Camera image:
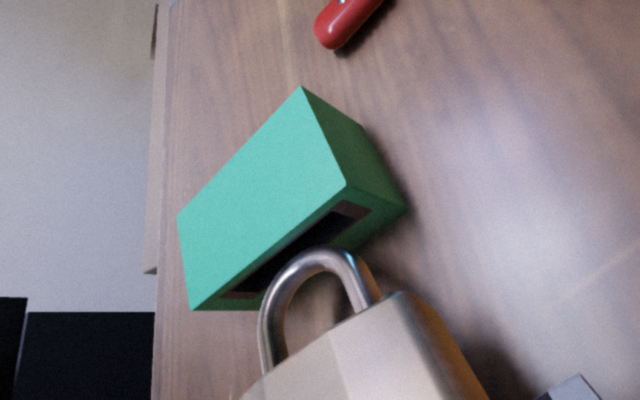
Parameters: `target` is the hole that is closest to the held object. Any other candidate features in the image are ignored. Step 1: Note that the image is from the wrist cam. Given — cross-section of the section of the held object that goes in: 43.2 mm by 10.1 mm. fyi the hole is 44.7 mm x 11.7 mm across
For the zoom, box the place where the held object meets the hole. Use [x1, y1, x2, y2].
[190, 70, 520, 400]
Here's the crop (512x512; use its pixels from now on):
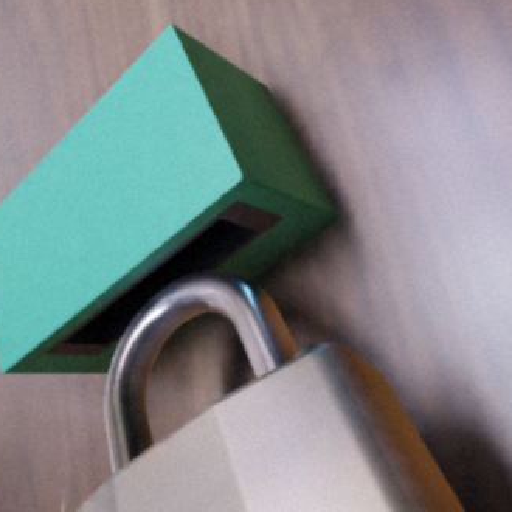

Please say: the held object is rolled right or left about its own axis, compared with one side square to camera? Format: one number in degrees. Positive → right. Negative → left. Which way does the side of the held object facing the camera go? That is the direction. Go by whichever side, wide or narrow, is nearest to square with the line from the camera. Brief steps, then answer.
Across its leading end, its midline runs from (138, 315) to (195, 270)
Square to the camera, that would run from (128, 304) to (203, 281)
So it's rolled about 30° left
=> -30

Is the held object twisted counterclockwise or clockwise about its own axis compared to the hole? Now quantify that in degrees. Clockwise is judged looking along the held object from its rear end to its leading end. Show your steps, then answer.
Across its leading end, its midline runs from (138, 315) to (195, 270)
Matched to the hole, that would run from (142, 317) to (191, 267)
So it's rolled about 9° clockwise
=> Clockwise, 9°

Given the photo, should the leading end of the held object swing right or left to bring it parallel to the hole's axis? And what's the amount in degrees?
Left, 1°

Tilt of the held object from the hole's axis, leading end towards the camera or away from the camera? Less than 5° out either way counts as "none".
Away

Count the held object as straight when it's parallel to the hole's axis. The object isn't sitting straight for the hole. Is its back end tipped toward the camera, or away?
Toward

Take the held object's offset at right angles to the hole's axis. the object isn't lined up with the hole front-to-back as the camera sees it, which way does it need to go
back, away from the camera

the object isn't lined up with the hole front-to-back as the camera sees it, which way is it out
forward, toward the camera

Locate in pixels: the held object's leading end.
(166, 293)

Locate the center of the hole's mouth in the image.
(156, 290)

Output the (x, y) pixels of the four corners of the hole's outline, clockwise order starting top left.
(62, 343), (220, 218), (259, 231), (106, 345)

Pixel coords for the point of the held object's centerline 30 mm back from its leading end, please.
(210, 441)

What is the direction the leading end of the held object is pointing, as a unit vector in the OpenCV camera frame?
[-0.26, -0.61, 0.75]

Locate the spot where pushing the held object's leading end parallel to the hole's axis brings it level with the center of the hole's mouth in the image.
(162, 283)
